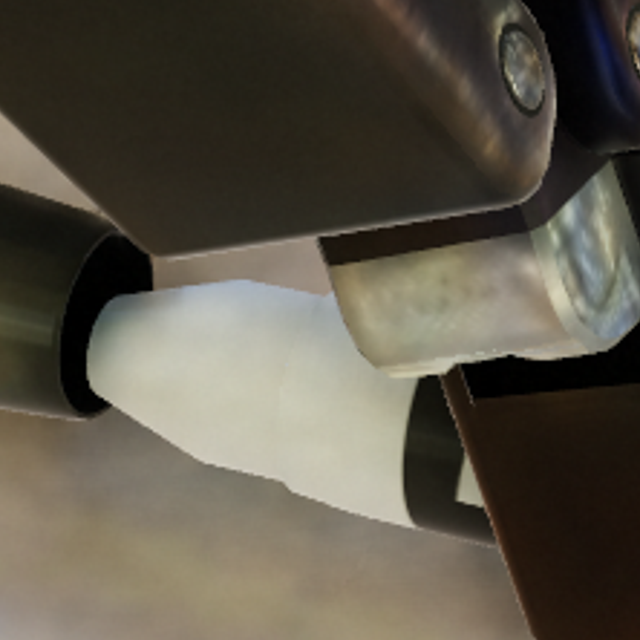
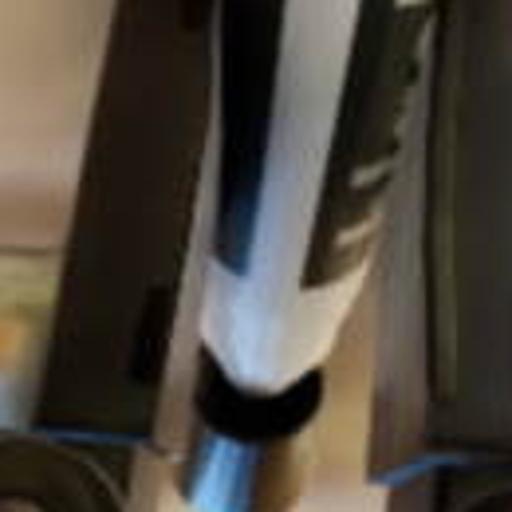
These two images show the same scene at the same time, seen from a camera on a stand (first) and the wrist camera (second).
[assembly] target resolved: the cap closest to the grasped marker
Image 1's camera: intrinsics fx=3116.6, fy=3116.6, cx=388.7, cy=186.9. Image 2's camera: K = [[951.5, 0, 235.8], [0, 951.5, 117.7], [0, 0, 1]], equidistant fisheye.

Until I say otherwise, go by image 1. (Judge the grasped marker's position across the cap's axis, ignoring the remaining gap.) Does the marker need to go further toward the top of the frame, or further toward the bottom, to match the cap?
Further toward the top

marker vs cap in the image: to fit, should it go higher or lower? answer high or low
high

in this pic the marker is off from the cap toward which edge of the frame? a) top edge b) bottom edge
b

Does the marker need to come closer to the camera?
Yes.

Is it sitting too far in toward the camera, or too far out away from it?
Too far out away from it
